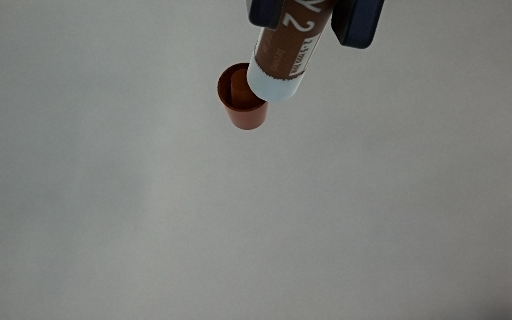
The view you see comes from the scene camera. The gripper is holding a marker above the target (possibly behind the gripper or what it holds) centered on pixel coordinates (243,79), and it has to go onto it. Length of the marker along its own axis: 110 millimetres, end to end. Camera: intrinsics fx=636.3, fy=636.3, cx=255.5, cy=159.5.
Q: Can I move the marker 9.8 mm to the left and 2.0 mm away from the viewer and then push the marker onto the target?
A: No. Swing the marker's tail end 12° to the left, pivoting on its leading end. Then make that move, and slide it straight on.
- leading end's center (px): [272, 79]
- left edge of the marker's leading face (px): [246, 79]
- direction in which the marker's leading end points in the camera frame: [-0.16, 0.34, 0.93]
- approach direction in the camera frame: [0.04, 0.32, 0.95]
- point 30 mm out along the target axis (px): [236, 35]
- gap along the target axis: 2.3 mm
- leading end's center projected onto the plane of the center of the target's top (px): [272, 82]
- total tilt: 12°
